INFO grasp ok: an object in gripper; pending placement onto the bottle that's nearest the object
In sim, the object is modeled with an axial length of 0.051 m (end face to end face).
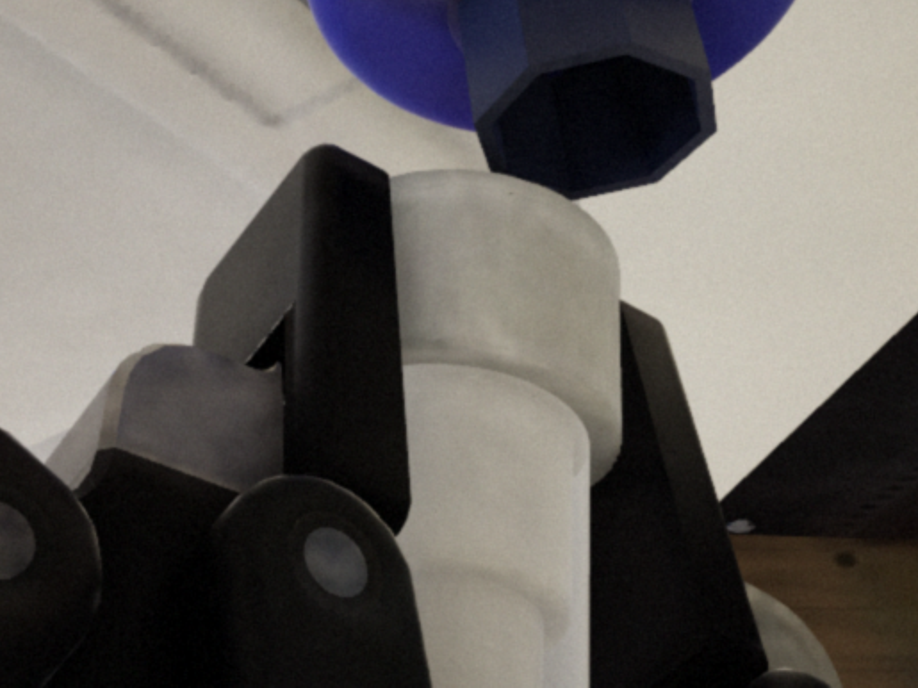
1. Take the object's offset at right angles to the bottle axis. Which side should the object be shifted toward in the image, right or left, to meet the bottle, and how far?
Right, 13.9 mm
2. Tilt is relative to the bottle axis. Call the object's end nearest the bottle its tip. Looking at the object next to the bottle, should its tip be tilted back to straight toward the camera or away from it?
Its tip should be tilted back toward the camera.
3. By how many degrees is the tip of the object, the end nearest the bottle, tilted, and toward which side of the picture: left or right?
9° to the right
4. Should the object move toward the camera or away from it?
toward
